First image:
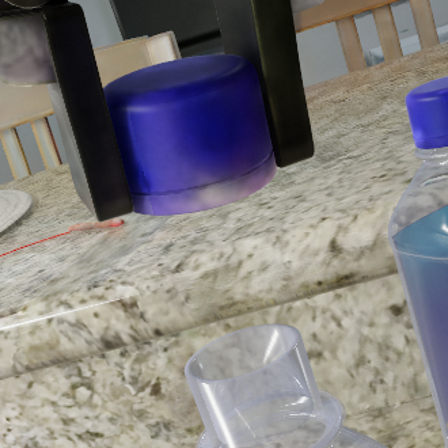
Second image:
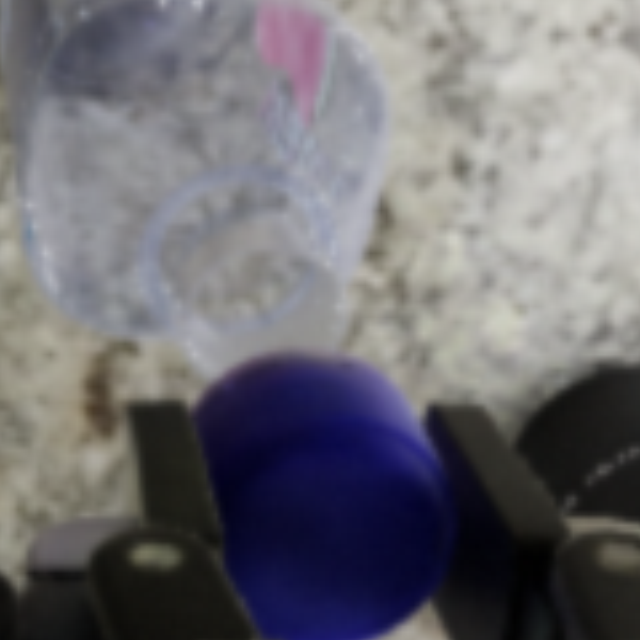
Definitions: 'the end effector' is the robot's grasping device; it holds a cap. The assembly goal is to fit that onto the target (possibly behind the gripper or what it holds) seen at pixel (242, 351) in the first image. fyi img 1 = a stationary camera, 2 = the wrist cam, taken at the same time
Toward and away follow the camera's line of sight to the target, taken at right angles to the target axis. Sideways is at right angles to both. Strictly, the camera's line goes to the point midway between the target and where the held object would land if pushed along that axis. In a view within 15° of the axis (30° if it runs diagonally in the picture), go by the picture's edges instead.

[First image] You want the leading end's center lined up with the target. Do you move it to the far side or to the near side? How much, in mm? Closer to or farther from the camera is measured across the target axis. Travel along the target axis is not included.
Near side, 1.7 mm
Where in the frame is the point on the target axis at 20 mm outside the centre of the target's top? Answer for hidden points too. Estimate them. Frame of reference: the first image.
(210, 264)
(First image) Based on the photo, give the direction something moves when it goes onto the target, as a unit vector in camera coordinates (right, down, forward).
[0.31, 0.88, 0.36]
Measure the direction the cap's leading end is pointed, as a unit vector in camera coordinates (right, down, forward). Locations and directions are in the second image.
[-0.01, -0.41, 0.91]
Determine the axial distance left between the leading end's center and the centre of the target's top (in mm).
35.5 mm
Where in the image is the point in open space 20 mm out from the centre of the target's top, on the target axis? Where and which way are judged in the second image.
(293, 389)
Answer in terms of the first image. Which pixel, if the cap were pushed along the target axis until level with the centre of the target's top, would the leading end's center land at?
(254, 344)
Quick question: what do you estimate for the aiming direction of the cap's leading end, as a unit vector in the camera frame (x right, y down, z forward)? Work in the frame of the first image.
[0.19, 0.86, 0.47]
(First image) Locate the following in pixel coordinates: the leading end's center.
(198, 184)
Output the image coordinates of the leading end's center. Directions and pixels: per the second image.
(295, 462)
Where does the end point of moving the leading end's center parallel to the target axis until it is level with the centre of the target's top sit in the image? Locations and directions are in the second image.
(240, 325)
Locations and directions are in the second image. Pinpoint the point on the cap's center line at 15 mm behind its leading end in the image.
(316, 519)
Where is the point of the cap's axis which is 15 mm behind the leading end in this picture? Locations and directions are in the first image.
(181, 108)
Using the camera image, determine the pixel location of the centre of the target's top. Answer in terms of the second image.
(262, 318)
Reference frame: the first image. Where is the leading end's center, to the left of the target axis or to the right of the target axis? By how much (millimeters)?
Right, 2.9 mm
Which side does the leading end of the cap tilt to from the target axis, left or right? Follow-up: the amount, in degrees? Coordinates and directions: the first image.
Left, 6°
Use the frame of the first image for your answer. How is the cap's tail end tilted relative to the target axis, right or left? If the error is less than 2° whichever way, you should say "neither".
Right
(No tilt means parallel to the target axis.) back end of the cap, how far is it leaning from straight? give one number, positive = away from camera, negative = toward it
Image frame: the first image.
-7°
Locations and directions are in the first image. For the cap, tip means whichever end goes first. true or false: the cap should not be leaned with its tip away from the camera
true
